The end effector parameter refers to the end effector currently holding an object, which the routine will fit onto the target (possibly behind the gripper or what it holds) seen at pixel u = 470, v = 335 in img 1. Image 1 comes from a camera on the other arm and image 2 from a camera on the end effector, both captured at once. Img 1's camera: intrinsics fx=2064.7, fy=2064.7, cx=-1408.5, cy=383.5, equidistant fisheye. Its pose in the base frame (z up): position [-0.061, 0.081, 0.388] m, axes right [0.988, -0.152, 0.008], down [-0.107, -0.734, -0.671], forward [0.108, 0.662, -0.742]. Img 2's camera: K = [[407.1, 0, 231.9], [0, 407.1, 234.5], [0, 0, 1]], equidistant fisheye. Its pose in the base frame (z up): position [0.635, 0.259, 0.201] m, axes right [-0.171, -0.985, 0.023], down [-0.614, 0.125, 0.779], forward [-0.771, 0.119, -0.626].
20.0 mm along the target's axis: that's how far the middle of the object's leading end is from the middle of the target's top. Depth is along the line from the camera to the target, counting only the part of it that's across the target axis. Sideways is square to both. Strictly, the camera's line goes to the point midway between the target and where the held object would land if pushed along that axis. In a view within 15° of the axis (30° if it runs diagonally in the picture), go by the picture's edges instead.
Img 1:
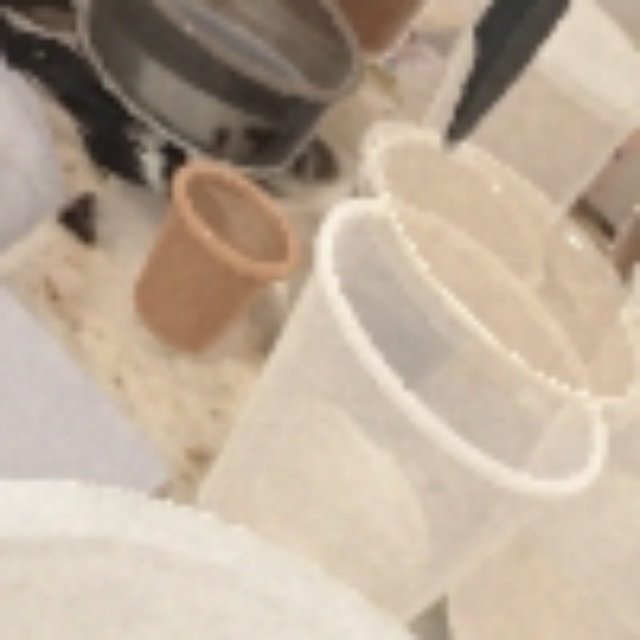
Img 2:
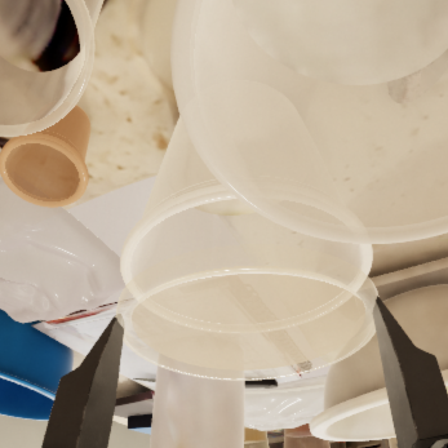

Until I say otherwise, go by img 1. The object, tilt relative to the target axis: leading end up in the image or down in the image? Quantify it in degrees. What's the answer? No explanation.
Down, 1°

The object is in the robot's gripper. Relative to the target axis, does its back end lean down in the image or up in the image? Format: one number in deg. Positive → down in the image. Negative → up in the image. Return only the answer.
-1
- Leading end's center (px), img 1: (505, 282)
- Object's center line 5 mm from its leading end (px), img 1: (514, 269)
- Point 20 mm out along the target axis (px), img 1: (507, 283)
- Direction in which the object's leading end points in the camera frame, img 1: [-0.01, 0.68, 0.73]
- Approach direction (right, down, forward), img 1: [-0.01, 0.67, 0.74]
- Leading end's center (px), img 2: (248, 323)
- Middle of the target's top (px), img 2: (247, 280)
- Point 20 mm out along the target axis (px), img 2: (249, 322)
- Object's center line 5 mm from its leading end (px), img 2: (249, 334)
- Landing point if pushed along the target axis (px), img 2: (246, 282)
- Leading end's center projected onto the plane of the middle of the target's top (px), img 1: (467, 334)
